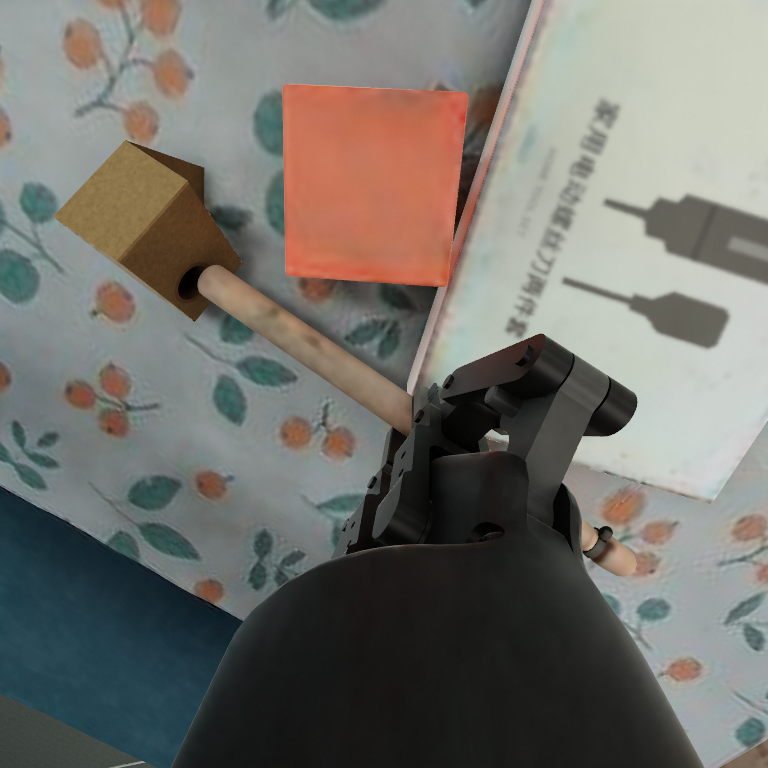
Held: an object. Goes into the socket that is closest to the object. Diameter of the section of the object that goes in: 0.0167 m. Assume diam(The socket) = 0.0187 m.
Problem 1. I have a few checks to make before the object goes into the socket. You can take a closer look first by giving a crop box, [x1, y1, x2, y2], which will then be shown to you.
[160, 190, 330, 360]
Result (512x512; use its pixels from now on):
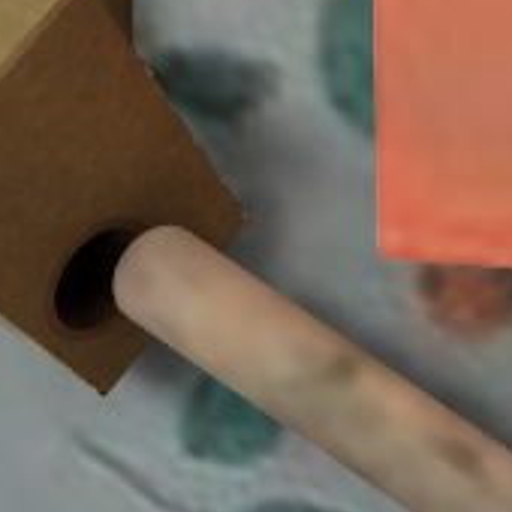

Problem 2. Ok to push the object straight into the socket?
No. Shift the object 0.6 cm toward the bottom of the picture. Then guide it straight in.
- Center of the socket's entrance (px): (101, 279)
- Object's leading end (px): (137, 259)
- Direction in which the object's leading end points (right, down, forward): [-0.82, -0.56, 0.07]

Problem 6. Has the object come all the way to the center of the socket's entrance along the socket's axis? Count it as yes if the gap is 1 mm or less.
No
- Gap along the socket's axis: 0.3 cm
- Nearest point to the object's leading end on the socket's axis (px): (118, 290)
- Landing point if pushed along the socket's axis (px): (120, 248)
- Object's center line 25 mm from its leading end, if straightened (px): (261, 343)
